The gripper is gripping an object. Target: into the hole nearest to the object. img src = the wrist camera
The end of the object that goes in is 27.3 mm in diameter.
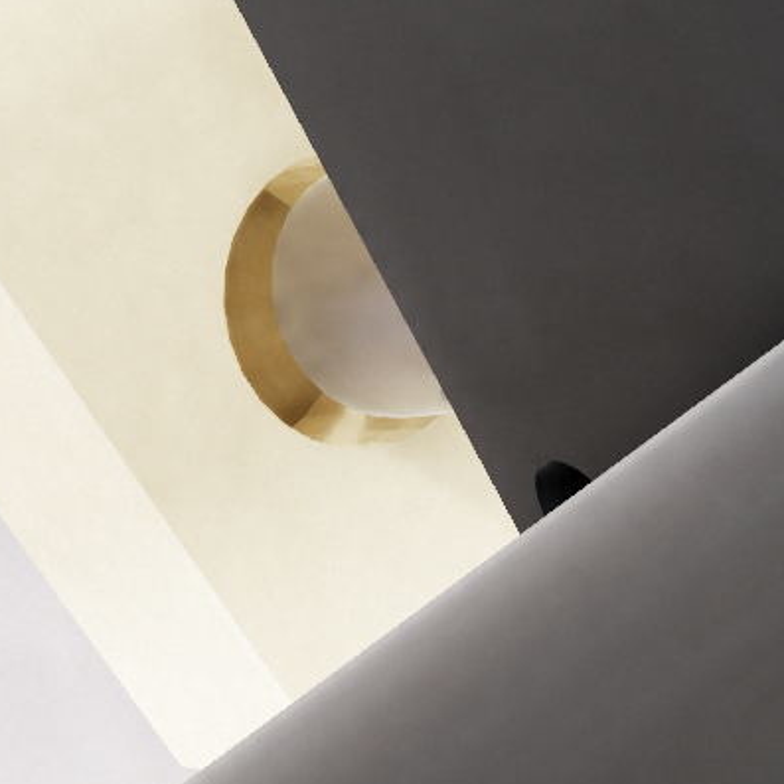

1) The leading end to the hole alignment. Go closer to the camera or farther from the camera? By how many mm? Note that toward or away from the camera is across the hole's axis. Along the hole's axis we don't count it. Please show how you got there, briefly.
Leading end at (380, 290), hole at (358, 298)
Gap along the axis ≈ 1.5 mm
Pushed straight in, it lands at (372, 291)
Its miss has a component of 14.3 px farther from the camera
Scale that way ≈ 8.42 px/mm
Offset = 14.3 / 8.42 = 1.7 mm
So: 1.7 mm closer

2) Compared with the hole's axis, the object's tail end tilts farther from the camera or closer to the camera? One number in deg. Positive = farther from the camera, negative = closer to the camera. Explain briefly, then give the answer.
If it were straight, the object would be seen about 33° from end-on
It's seen about 32° from end-on
Its tail end leans 33 - 32 = 1° closer to the camera, so its leading end points farther from the camera
So: -1

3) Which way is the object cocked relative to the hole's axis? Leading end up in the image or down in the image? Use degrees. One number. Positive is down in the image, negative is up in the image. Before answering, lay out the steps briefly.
Leading end at (380, 290)
10 mm back along its center line: (433, 277)
If it were straight, that would be at (436, 283)
The difference has a component of 5.4 px up in the image
At about 10.11 px/mm, that's 5.4 / 10.11 = 0.5 mm
Its tail end leans asin(0.5 / 10) = 3° that way, so its leading end points down in the image
So: 3

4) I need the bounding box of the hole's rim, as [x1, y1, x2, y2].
[224, 150, 482, 448]

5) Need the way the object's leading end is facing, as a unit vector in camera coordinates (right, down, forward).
[-0.67, 0.14, 0.73]

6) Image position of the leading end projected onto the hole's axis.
(367, 297)
